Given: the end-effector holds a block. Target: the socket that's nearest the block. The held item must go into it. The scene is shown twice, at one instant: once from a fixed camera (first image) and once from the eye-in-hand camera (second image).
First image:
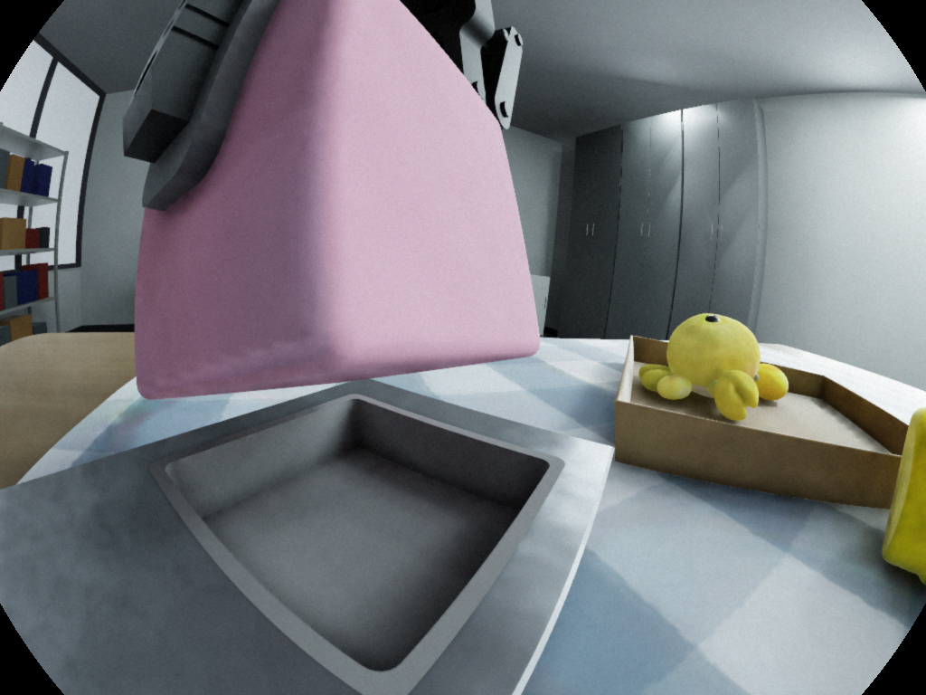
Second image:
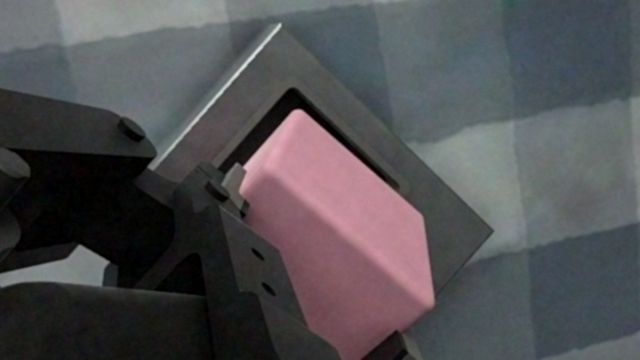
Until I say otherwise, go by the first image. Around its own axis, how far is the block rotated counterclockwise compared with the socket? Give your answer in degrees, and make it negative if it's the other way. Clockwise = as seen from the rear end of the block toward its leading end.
2.6
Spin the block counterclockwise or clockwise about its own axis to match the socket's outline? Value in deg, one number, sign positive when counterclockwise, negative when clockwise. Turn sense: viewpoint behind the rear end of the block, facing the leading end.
-2.6
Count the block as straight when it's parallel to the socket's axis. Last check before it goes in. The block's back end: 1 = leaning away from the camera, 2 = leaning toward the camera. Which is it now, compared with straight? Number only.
1
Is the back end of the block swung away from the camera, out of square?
Yes
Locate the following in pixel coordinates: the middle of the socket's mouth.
[358, 475]
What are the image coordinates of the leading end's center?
[339, 380]
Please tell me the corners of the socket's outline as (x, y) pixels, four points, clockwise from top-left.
[161, 465], [355, 397], [552, 461], [384, 680]
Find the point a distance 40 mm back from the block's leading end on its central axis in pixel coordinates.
[328, 147]
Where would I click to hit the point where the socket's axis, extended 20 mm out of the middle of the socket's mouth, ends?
[357, 358]
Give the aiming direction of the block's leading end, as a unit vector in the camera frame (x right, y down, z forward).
[0.13, 0.99, -0.07]
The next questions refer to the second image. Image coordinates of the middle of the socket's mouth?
[296, 197]
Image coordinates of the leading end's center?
[307, 219]
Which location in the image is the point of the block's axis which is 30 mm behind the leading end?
[293, 267]
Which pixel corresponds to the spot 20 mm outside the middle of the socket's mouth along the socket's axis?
[310, 213]
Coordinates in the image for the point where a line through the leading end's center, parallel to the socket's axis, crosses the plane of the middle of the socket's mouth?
[296, 205]
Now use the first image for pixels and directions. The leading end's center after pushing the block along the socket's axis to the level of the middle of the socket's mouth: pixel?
[342, 475]
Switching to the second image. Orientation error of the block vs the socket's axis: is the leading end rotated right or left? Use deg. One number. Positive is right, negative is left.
19.0
